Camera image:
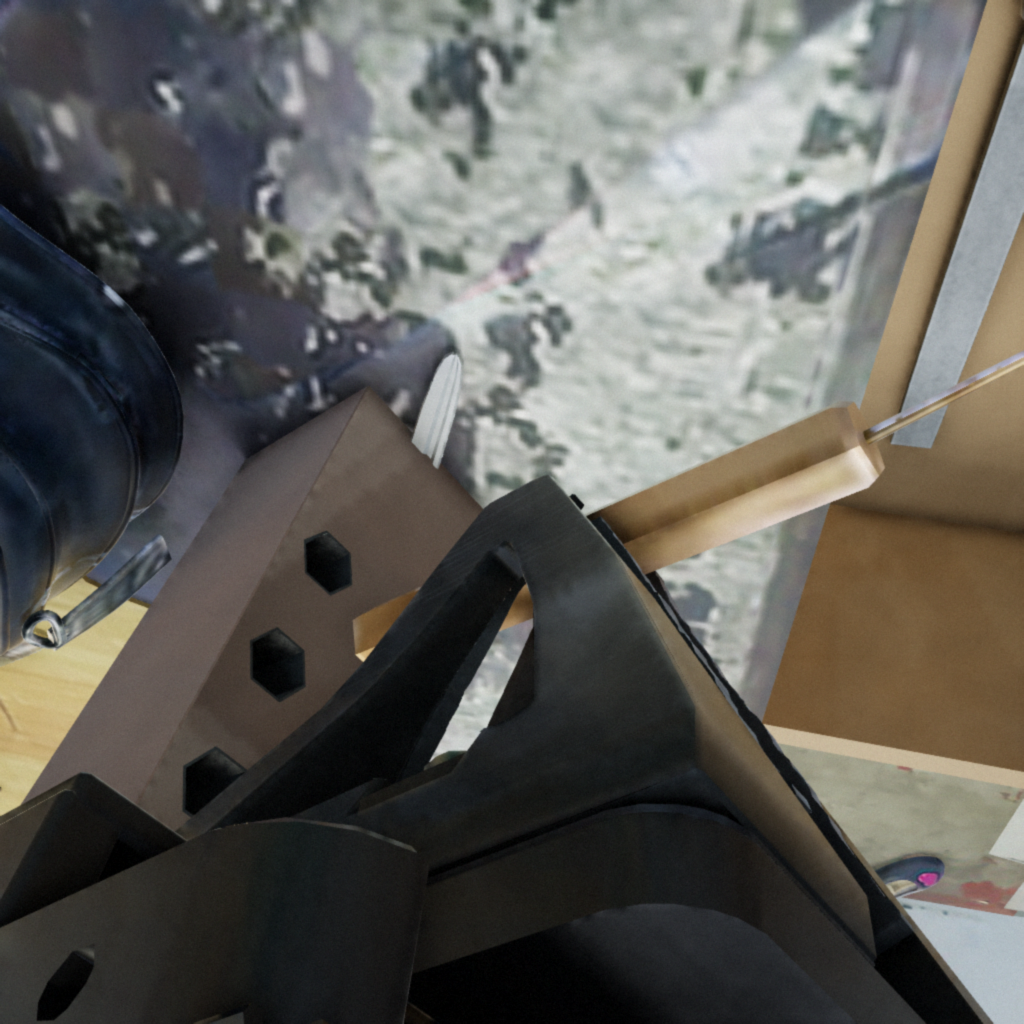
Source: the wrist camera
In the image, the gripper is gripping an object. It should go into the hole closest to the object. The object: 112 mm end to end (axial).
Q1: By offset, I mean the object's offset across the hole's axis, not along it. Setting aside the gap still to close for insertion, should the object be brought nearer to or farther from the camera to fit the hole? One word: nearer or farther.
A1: farther
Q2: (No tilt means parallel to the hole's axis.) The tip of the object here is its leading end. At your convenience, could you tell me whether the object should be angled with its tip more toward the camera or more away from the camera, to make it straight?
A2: Away
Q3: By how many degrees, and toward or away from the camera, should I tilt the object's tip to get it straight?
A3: 2 degrees, away from the camera.
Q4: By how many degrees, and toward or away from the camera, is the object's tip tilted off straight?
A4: 2 degrees, toward the camera.
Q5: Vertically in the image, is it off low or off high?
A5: Low
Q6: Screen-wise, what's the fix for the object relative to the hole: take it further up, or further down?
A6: Take it further up on the screen.
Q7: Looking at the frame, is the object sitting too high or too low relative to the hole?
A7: Too low
